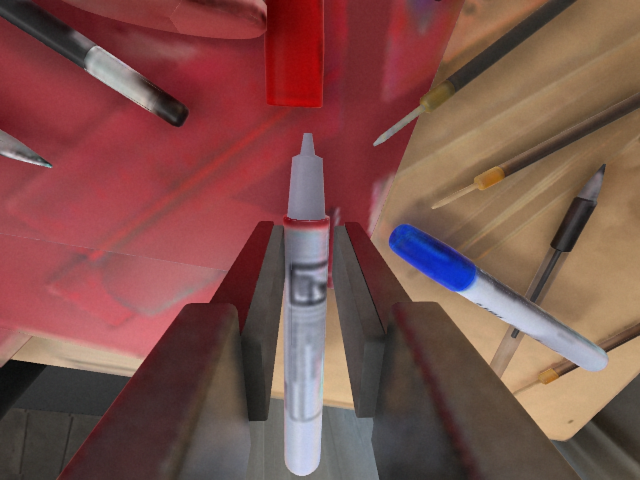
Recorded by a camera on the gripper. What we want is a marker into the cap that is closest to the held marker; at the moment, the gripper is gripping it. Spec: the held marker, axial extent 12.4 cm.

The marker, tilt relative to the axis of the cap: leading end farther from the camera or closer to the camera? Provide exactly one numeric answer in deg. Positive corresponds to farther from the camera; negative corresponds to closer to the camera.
9
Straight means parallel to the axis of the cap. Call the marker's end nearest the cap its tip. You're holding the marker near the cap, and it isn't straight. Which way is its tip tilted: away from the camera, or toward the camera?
away
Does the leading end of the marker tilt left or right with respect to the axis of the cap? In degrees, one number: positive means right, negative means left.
0
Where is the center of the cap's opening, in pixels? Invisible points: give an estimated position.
(294, 106)
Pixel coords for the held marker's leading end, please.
(308, 133)
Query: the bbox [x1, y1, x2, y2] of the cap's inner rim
[270, 105, 317, 108]
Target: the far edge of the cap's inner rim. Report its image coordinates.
(294, 106)
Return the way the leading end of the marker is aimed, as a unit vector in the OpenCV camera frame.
[0.04, -0.96, -0.27]
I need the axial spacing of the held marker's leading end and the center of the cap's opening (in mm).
6.8
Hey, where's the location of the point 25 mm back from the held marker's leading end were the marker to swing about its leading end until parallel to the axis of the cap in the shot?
(305, 214)
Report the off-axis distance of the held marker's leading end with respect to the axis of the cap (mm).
5.4
